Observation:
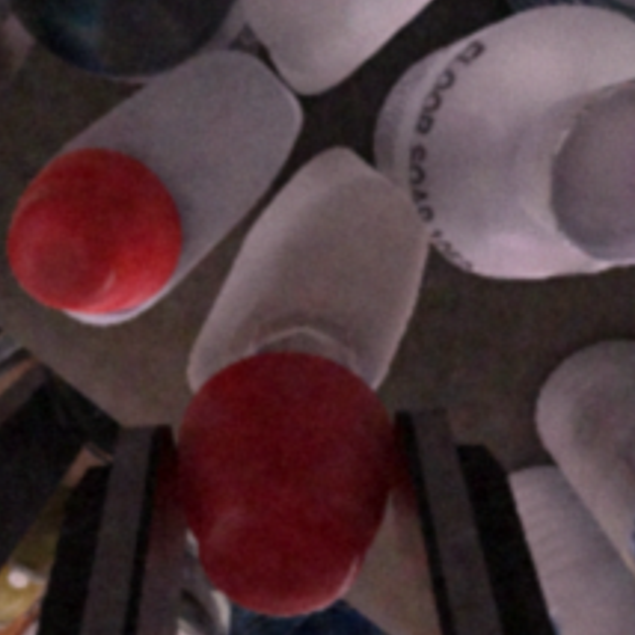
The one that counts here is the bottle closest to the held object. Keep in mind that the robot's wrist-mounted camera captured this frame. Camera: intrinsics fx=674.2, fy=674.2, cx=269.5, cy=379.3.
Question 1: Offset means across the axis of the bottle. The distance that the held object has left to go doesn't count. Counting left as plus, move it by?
-1.8 mm

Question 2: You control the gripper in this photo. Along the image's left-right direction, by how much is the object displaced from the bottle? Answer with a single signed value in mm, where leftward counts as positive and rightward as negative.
+1.8 mm

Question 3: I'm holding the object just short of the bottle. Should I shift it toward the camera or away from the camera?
I should shift it away from the camera.

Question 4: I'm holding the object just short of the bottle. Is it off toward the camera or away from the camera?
It's off toward the camera.
